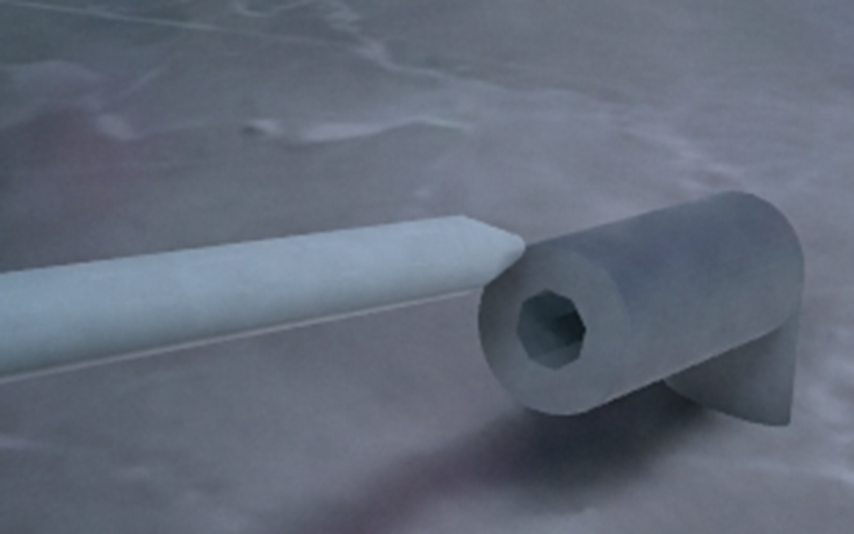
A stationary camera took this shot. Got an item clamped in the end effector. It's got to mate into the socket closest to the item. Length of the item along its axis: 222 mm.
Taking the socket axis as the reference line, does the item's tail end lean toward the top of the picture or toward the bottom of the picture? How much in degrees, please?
up, 3 deg
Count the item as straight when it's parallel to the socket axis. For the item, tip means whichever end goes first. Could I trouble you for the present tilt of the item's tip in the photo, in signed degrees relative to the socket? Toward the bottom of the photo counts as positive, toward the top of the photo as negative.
+3°
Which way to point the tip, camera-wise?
Toward the camera.
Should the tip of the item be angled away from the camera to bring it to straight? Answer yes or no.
no
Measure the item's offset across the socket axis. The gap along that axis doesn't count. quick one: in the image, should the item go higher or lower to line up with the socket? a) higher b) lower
b
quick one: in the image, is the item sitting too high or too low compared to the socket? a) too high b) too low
a
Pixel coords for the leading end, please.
(516, 246)
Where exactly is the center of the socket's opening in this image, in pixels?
(550, 329)
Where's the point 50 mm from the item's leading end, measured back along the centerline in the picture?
(98, 312)
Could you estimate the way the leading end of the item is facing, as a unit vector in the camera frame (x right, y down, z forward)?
[0.43, -0.07, 0.90]
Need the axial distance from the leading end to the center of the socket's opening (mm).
2.0 mm
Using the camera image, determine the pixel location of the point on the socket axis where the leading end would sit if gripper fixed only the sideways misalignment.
(538, 334)
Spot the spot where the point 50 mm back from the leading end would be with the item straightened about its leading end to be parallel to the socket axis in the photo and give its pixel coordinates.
(92, 361)
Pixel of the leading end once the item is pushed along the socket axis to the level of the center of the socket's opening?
(529, 242)
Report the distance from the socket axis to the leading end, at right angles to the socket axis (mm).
7.7 mm
